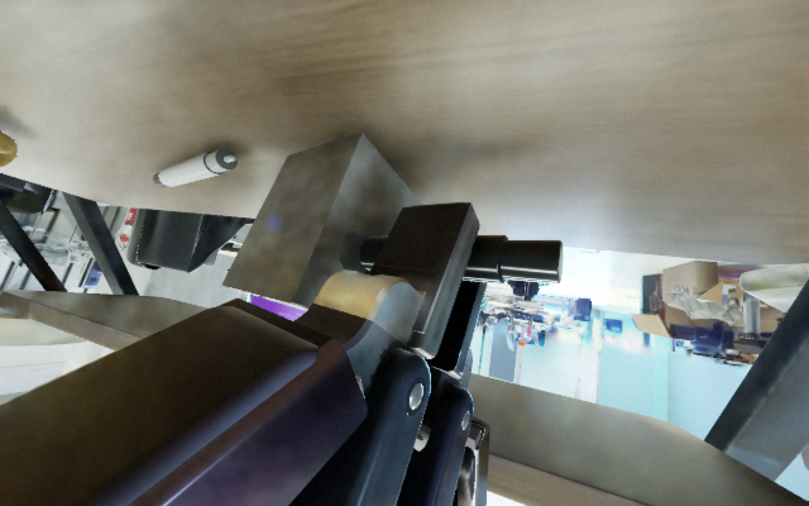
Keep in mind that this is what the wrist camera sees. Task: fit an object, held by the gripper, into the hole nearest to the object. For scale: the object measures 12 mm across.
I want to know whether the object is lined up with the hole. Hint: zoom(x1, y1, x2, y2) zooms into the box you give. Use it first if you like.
zoom(310, 190, 440, 320)
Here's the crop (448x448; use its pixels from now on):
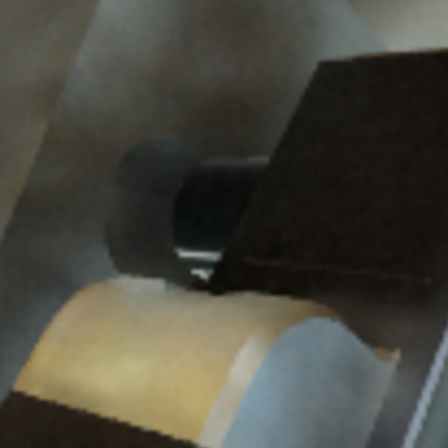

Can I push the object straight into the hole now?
Yes. It's lined up and straight, so push it straight in.
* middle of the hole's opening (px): (166, 215)
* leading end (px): (213, 219)
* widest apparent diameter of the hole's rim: 162 px
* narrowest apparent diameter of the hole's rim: 118 px
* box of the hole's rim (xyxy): [103, 134, 220, 296]
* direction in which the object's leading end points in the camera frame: [-0.81, -0.03, 0.59]
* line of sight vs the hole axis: 44°
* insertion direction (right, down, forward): [-0.81, -0.03, 0.58]
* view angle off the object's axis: 47°
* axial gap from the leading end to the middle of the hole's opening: 5 mm
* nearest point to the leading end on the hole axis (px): (202, 217)
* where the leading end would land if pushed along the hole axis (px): (176, 217)
